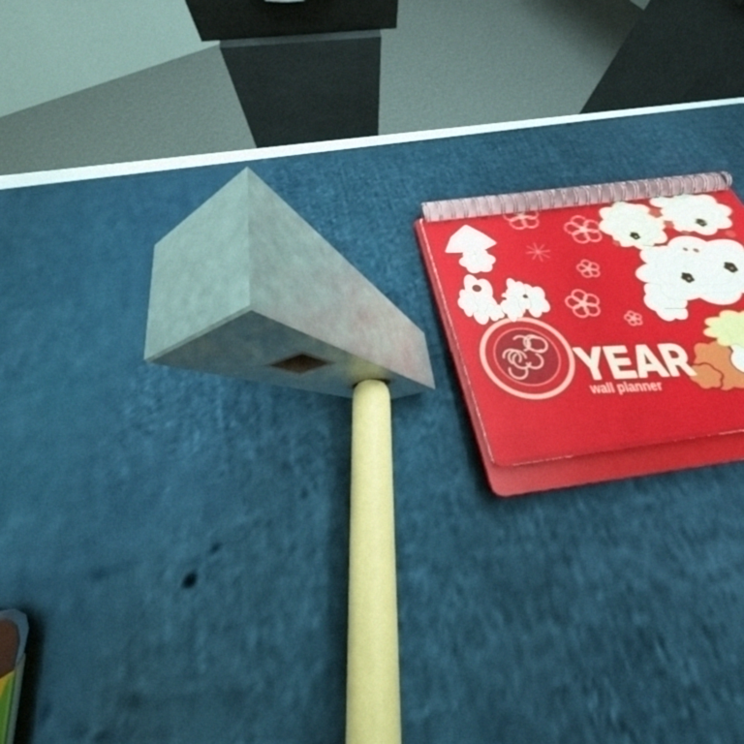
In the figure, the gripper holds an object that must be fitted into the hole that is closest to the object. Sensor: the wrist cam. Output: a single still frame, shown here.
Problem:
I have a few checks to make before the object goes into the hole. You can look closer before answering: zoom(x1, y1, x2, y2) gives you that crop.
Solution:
zoom(250, 360, 450, 560)
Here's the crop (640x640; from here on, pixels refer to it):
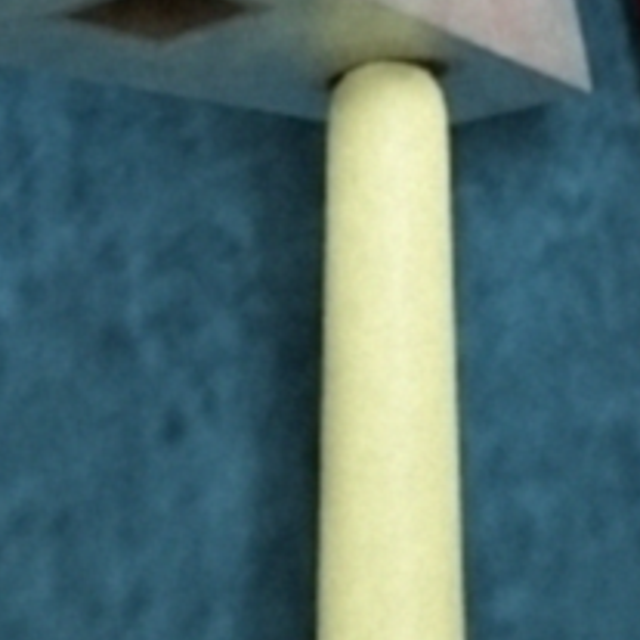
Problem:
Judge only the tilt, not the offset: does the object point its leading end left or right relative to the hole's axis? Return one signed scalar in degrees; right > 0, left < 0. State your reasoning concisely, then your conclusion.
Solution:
Leading end at (387, 65)
30 mm back along its center line: (389, 342)
If it were straight, that would be at (425, 340)
The difference has a component of 36.4 px left
At about 9.48 px/mm, that's 36.4 / 9.48 = 3.8 mm
Its rear end leans asin(3.8 / 30) = 7° that way, so its leading end points right
Answer: 7
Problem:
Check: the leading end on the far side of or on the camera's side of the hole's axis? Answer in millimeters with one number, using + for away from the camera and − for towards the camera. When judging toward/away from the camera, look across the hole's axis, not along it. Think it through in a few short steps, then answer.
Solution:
Leading end at (387, 65), hole at (387, 76)
Gap along the axis ≈ 0.1 mm
Pushed straight in, it lands at (387, 64)
Its miss has a component of 12.0 px towards the camera
Scale that way ≈ 1.99 px/mm
Offset = 12.0 / 1.99 = 6.0 mm
Answer: -6.0
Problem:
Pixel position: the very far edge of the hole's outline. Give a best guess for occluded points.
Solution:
(389, 90)
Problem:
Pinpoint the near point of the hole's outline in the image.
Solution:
(385, 61)
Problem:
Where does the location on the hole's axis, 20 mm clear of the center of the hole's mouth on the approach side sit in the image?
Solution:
(410, 245)
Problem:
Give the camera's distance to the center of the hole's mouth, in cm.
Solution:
10.6 cm
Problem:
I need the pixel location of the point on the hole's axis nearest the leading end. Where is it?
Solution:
(387, 77)
